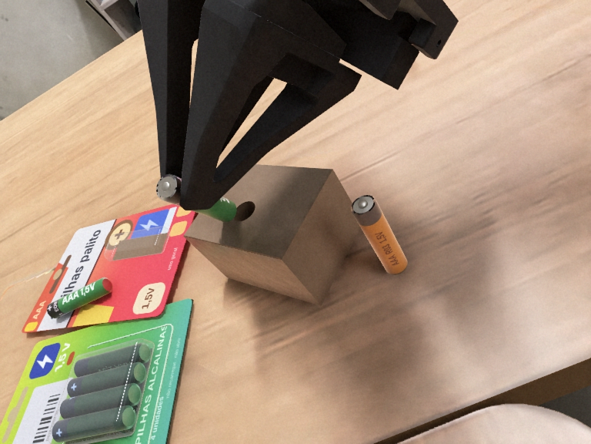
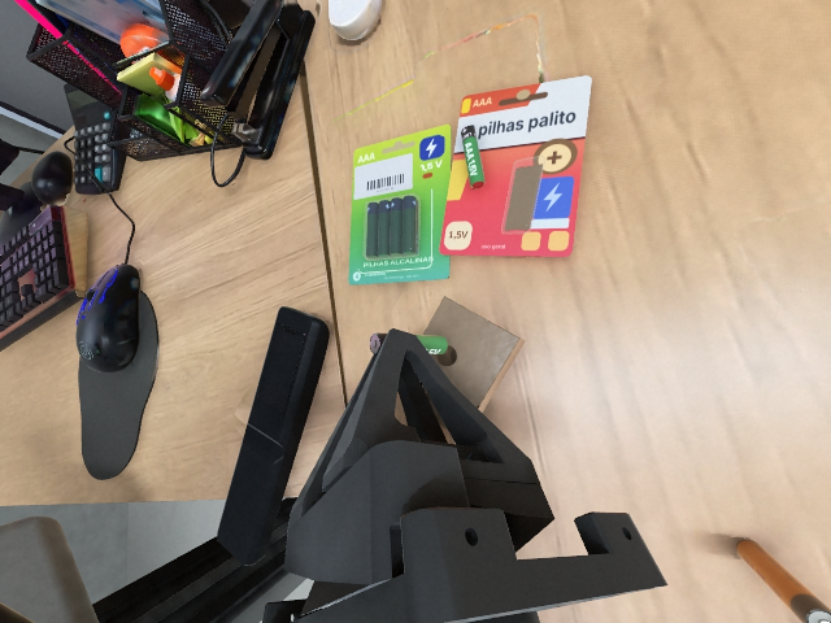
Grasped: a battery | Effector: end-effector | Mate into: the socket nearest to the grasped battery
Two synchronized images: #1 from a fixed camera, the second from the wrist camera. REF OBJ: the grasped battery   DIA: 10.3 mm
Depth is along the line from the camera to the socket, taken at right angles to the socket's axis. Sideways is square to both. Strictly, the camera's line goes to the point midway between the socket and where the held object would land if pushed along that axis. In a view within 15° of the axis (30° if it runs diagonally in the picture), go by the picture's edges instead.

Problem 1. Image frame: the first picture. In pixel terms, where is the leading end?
[227, 211]
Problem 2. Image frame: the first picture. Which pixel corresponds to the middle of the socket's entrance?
[244, 211]
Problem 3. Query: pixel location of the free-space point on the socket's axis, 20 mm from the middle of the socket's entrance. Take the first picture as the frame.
[220, 183]
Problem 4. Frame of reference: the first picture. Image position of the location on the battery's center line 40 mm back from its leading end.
[172, 189]
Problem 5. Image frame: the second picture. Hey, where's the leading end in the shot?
[441, 345]
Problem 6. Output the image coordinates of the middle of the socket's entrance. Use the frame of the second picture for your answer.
[446, 355]
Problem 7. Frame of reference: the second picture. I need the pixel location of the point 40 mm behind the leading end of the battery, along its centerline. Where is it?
[380, 343]
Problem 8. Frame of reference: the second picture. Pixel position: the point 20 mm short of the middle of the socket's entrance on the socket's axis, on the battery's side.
[434, 355]
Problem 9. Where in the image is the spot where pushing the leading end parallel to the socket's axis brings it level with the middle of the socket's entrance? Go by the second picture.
[444, 345]
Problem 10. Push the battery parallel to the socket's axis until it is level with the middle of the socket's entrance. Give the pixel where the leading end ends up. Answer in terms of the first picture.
[232, 217]
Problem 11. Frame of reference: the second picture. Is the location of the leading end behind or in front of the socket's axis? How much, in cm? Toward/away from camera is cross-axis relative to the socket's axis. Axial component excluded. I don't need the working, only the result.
behind, 0.2 cm
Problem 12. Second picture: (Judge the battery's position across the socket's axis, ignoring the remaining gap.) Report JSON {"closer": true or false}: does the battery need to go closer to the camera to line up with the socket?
{"closer": true}
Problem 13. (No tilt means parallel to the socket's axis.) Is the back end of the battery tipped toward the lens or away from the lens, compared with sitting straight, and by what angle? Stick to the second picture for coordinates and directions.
Away from the lens, 28°
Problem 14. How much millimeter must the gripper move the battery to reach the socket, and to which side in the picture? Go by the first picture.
6 mm to the right
